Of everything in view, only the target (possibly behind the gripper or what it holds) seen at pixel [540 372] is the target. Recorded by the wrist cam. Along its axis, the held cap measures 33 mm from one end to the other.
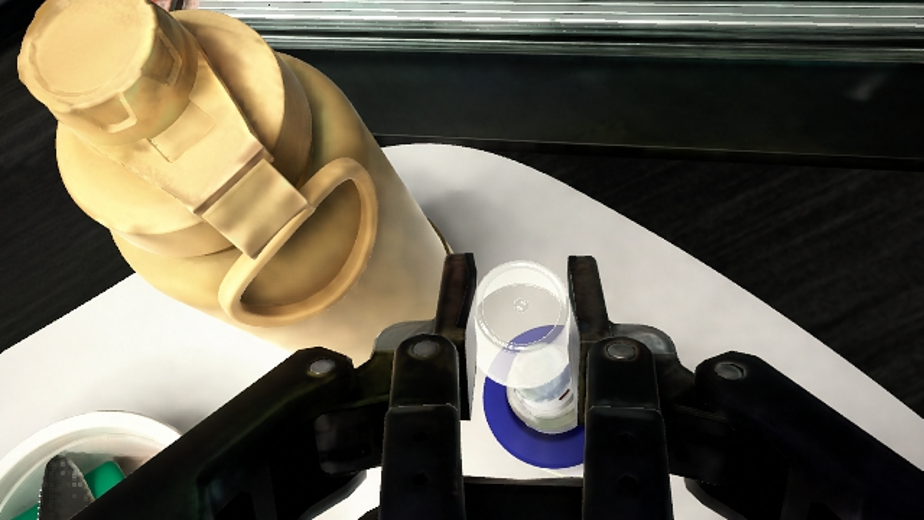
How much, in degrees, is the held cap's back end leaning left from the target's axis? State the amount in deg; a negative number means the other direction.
-6.0
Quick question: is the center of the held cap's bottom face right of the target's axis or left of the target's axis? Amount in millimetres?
Left, 2.2 mm
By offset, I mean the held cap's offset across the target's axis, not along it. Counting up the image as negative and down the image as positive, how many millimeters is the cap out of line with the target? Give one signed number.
-5.1 mm
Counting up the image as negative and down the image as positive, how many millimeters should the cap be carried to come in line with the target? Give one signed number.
+5.1 mm
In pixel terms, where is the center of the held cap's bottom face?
(521, 335)
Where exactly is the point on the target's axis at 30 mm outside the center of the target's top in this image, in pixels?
(530, 354)
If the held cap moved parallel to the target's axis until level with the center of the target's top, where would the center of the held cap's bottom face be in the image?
(532, 355)
